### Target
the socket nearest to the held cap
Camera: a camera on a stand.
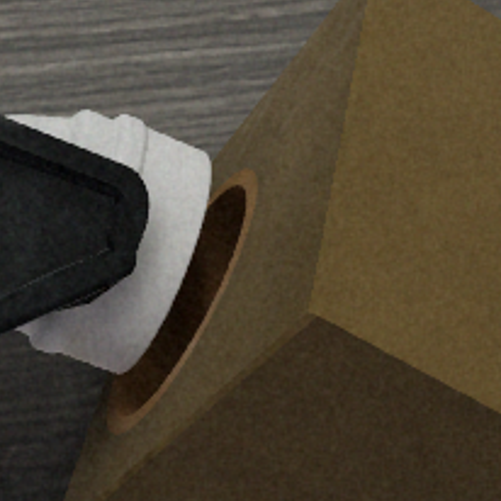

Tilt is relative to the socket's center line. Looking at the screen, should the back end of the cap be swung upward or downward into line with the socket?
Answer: upward

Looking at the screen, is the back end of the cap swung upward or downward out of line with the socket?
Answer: downward
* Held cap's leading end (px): [159, 262]

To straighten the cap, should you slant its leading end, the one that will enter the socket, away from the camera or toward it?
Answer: toward
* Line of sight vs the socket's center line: 77.4 deg
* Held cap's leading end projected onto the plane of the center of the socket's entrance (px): [187, 277]
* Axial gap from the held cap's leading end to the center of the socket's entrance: 4.6 mm
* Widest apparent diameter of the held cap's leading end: 237 px
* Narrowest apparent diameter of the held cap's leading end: 52 px
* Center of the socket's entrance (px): [177, 299]
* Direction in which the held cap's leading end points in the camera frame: [0.92, 0.36, 0.18]
